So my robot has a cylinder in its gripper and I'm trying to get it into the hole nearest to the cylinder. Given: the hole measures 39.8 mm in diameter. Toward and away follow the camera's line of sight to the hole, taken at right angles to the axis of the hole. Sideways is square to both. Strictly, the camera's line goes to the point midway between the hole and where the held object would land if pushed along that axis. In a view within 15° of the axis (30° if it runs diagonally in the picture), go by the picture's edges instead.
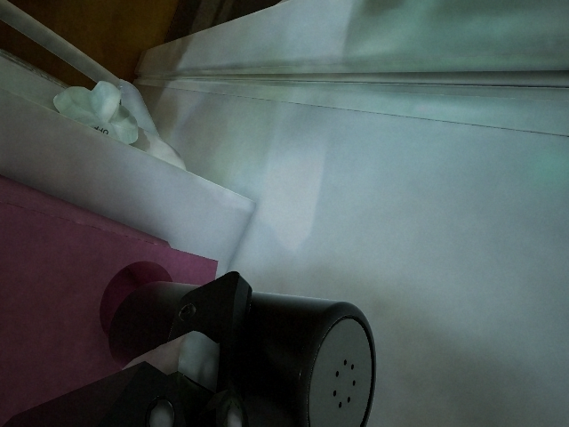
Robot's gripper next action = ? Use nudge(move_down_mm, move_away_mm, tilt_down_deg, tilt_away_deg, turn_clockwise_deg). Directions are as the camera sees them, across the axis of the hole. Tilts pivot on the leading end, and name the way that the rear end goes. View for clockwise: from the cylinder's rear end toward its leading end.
nudge(-8.5, 5.4, -2, 7, 0)
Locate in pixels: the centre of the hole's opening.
(141, 303)
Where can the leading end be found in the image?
(154, 326)
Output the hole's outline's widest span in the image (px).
91 px
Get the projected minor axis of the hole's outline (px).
71 px
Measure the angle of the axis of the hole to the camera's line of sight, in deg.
37°
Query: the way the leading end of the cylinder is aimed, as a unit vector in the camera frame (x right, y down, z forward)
[-0.77, 0.05, 0.63]
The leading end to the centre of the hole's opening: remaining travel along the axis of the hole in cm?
2.05 cm
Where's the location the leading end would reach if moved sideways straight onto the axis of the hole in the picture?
(170, 308)
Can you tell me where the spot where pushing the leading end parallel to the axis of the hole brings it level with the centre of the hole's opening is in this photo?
(125, 320)
